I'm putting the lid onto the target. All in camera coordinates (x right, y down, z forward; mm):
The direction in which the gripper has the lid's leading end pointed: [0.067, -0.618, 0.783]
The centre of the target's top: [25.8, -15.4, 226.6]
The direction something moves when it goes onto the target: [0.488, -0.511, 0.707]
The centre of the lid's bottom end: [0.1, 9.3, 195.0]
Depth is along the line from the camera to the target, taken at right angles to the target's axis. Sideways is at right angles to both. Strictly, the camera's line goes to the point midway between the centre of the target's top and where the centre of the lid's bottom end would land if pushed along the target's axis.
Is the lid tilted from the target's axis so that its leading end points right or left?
left
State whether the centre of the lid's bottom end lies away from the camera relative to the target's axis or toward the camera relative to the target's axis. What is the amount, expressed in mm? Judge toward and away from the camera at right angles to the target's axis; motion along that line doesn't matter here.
away, 2.8 mm
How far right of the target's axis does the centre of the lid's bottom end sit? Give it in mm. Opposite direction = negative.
-1.7
